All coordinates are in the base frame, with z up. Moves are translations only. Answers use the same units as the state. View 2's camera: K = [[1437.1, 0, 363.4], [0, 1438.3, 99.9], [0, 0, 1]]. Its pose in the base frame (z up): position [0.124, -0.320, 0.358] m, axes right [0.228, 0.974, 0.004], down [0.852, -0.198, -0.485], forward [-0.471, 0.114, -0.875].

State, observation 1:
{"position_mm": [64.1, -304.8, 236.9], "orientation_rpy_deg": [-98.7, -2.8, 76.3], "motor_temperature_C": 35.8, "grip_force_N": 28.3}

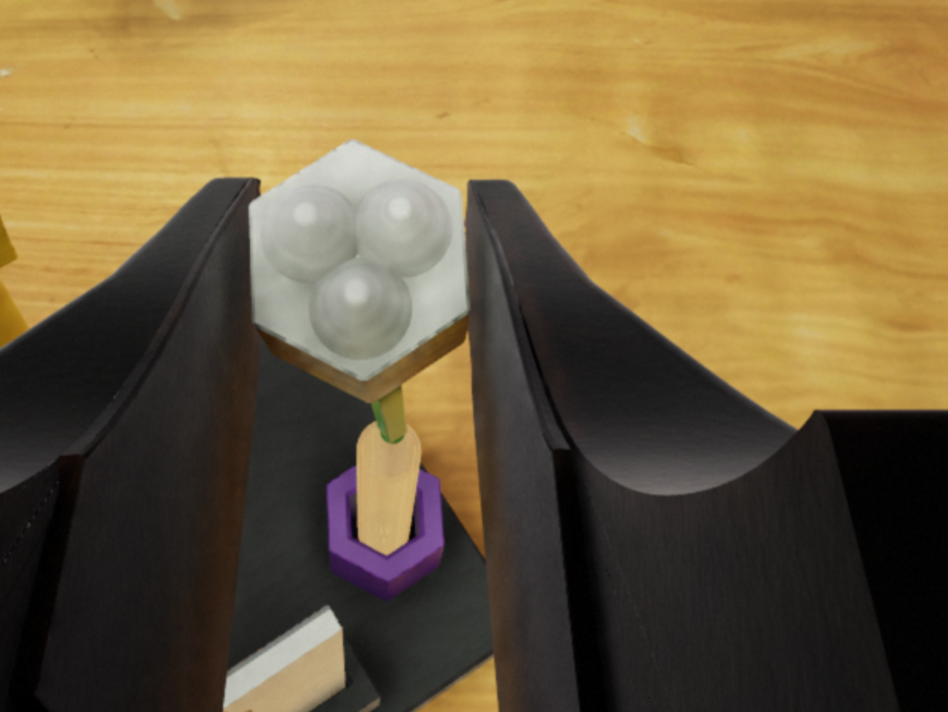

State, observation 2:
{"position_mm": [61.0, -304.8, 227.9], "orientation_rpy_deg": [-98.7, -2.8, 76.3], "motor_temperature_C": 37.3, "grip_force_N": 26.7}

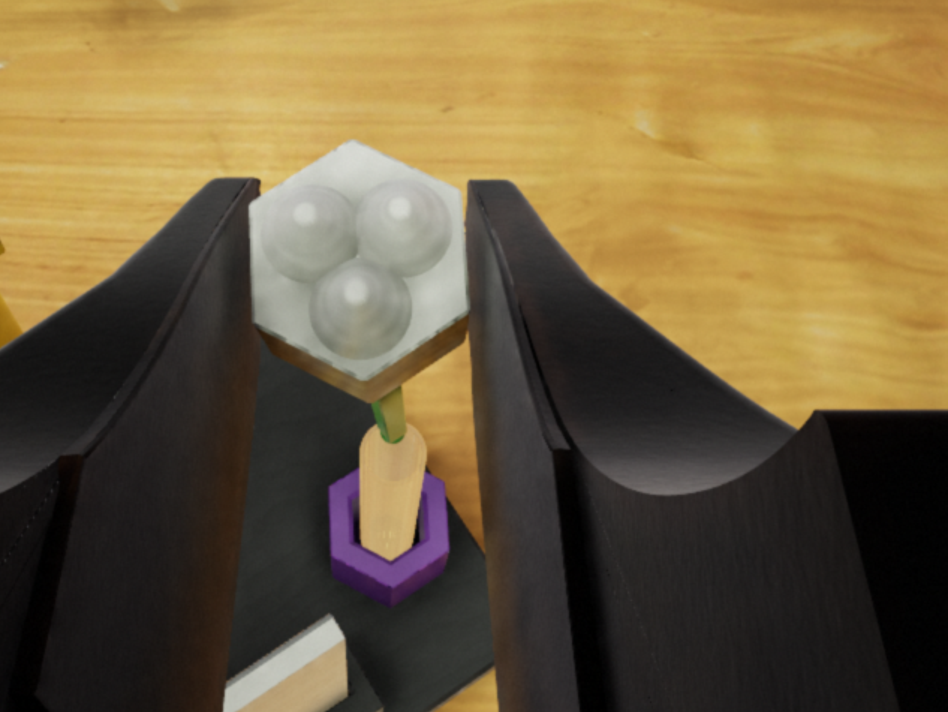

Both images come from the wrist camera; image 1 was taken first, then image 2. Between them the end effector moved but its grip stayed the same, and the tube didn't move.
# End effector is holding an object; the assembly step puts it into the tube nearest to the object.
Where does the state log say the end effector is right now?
[61.0, -304.8, 227.9]
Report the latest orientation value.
[-98.7, -2.8, 76.3]
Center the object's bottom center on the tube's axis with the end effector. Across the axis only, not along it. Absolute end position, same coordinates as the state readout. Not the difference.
[61.5, -304.6, 227.9]
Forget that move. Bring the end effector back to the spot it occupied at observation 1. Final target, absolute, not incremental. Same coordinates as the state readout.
[64.1, -304.8, 236.9]
